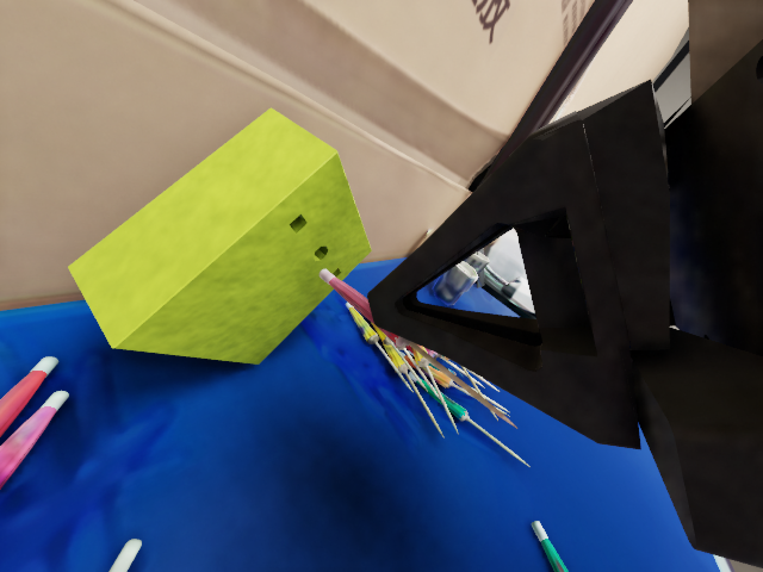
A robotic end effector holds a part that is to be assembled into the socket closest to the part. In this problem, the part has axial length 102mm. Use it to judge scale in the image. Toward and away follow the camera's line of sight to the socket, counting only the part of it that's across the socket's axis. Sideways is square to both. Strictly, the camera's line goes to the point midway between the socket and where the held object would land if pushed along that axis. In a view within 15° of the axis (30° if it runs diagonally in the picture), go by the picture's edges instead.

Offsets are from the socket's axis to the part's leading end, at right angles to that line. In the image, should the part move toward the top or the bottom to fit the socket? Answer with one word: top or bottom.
top
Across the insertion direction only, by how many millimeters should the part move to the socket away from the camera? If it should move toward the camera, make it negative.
+3.6 mm
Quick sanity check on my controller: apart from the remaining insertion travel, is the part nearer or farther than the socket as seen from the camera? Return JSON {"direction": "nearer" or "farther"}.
{"direction": "nearer"}
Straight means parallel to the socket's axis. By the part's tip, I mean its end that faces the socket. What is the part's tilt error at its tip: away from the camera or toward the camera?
The tip is off by 3° away from the camera.
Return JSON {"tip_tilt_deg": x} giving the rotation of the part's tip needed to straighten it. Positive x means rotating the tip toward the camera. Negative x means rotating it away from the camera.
{"tip_tilt_deg": 3}
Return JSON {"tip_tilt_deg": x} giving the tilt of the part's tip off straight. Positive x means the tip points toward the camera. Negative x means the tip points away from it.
{"tip_tilt_deg": -3}
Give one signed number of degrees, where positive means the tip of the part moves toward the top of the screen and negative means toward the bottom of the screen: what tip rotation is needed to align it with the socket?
3
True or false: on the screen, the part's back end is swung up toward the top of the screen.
True
